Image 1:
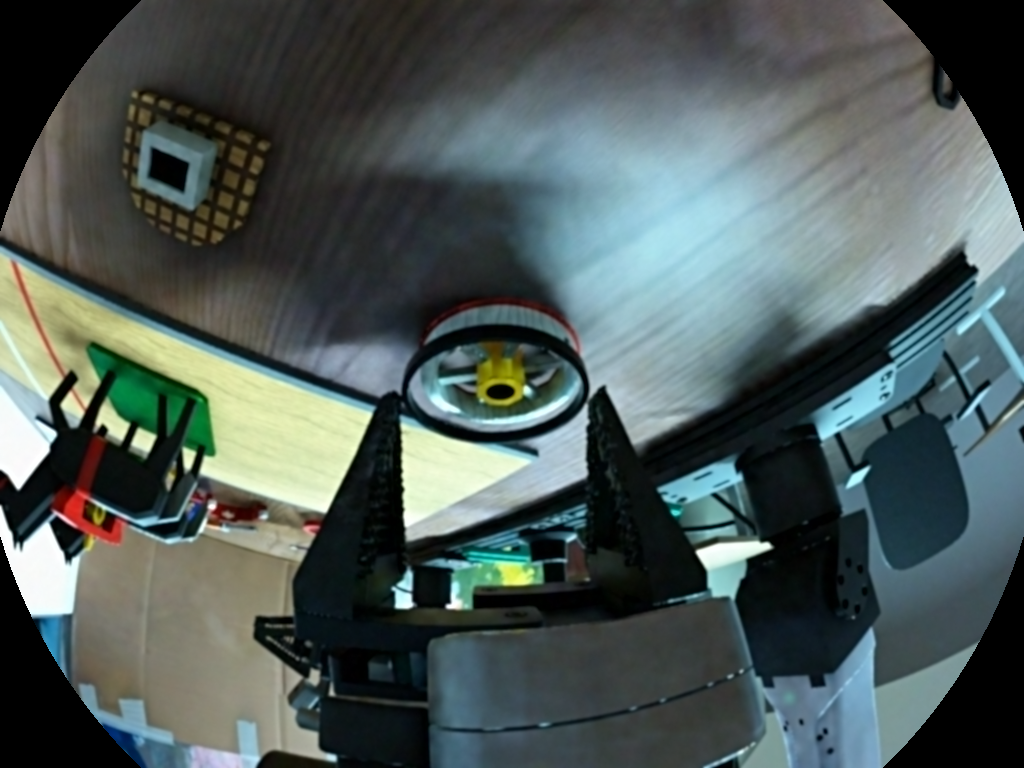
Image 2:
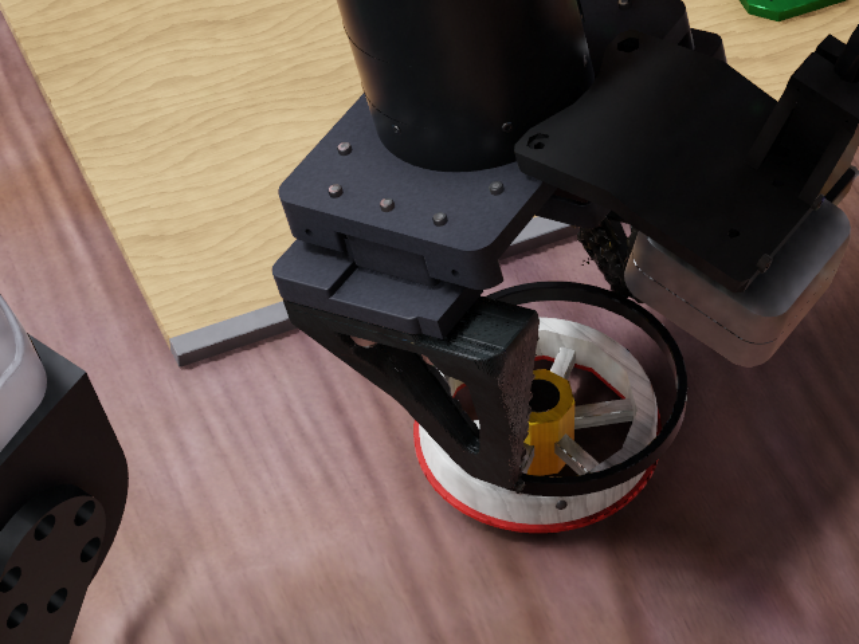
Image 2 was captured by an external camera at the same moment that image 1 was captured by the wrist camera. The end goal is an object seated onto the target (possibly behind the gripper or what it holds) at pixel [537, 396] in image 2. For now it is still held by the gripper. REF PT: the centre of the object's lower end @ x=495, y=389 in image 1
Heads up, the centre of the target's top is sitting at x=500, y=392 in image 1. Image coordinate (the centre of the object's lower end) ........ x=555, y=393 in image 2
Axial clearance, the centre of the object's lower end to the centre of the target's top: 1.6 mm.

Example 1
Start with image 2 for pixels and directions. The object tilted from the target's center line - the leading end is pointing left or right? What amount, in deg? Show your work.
Leading end at x=555, y=393
10 mm back along its center line: x=555, y=370
If it were straight, that would be at x=555, y=369
The difference has a component of 0.1 px left
At about 3.67 px/mm, that's 0.1 / 3.67 = 0.0 mm
Its rear end leans asin(0.0 / 10) = 0° that way
So: 0°

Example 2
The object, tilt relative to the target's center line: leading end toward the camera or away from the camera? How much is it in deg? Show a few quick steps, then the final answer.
Leading end at x=555, y=393
10 mm back along its center line: x=555, y=370
If it were straight, that would be at x=555, y=369
The difference has a component of 0.2 px toward the camera
At about 2.81 px/mm, that's 0.2 / 2.81 = 0.1 mm
Its rear end leans asin(0.1 / 10) = 1° that way, so its leading end points away from the camera
So: away, 1°
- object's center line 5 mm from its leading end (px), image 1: x=495, y=400
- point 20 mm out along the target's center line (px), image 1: x=502, y=436
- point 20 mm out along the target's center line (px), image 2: x=538, y=349
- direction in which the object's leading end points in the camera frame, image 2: [0.02, 0.65, 0.76]
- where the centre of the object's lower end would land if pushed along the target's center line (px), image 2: x=555, y=396
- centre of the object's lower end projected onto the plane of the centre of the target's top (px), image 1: x=495, y=386

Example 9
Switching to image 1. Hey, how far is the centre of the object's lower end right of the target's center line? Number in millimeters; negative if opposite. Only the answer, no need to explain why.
-2.1

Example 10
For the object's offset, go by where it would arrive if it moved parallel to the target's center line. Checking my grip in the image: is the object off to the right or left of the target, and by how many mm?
Left, 2.1 mm
